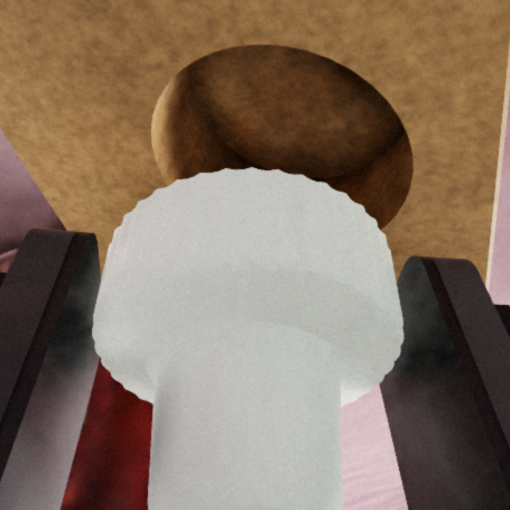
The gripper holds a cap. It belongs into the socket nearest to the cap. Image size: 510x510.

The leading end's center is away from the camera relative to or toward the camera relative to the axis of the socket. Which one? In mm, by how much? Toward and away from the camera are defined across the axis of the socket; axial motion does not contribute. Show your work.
Leading end at [249, 271], socket at [276, 166]
Gap along the axis ≈ 17.1 mm
Pushed straight in, it lands at [274, 191]
Its miss has a component of 24.5 px away from the camera
Scale that way ≈ 4.55 px/mm
Offset = 24.5 / 4.55 = 5.4 mm
Answer: Away, 5.4 mm

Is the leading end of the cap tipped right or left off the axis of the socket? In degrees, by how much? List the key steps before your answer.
Leading end at [249, 271]
30 mm back along its center line: [245, 494]
If it were straight, that would be at [183, 489]
The difference has a component of 60.5 px right
At about 9.5 px/mm, that's 60.5 / 9.5 = 6.4 mm
Its back end leans asin(6.4 / 30) = 12° that way, so its leading end points left
Answer: Left, 12°

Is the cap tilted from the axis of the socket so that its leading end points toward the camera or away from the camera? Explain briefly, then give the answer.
If it were straight, the cap would be seen about 54° from end-on
It's seen about 50° from end-on
Its back end leans 54 - 50 = 4° toward the camera, so its leading end points away from the camera
Answer: Away

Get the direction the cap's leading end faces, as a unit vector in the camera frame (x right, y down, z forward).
[0.00, -0.71, 0.71]
